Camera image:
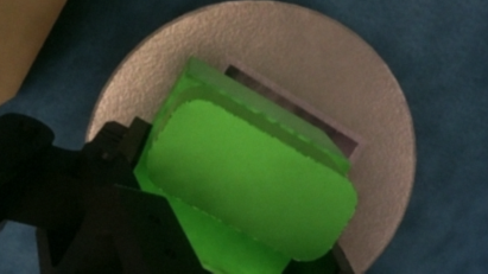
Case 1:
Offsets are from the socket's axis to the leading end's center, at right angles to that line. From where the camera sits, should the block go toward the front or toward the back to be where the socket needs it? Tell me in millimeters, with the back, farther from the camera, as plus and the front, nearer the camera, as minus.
+7.5 mm
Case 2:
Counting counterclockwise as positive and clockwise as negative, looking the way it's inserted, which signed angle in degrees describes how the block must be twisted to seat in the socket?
-2°
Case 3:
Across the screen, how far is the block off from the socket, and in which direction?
13.4 mm to the left
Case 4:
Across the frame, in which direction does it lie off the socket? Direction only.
left
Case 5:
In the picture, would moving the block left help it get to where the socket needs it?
No
